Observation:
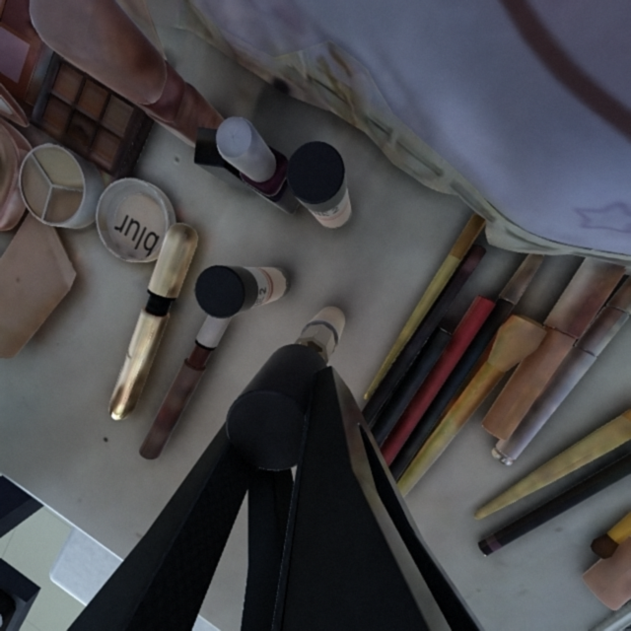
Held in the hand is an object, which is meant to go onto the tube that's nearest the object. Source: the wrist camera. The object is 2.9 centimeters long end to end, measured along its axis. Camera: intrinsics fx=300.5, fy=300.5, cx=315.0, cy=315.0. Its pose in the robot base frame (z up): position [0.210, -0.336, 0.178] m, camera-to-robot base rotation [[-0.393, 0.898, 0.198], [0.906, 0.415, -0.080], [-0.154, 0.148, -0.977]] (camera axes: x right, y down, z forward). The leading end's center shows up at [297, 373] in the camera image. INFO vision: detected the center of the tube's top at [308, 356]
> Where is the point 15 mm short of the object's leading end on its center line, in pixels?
[285, 398]
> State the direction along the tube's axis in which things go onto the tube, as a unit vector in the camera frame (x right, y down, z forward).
[0.15, -0.15, 0.98]
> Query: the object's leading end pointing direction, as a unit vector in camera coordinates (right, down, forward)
[0.15, -0.23, 0.96]
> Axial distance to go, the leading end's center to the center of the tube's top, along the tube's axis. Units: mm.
17.1 mm
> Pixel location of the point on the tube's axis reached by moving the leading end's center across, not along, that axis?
[297, 372]
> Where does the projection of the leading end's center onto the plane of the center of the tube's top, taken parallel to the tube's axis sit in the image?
[308, 356]
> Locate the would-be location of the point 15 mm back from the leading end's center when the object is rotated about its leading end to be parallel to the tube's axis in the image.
[284, 394]
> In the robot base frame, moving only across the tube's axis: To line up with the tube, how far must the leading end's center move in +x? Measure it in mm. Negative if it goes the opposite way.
-0.1
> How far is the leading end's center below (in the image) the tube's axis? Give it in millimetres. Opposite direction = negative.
0.1
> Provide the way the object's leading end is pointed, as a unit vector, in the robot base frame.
[-0.07, -0.04, -1.00]
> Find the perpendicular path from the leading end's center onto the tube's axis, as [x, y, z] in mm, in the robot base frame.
[-0.1, 0.0, 0.0]
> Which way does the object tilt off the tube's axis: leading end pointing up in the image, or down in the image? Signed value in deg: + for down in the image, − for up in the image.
-5
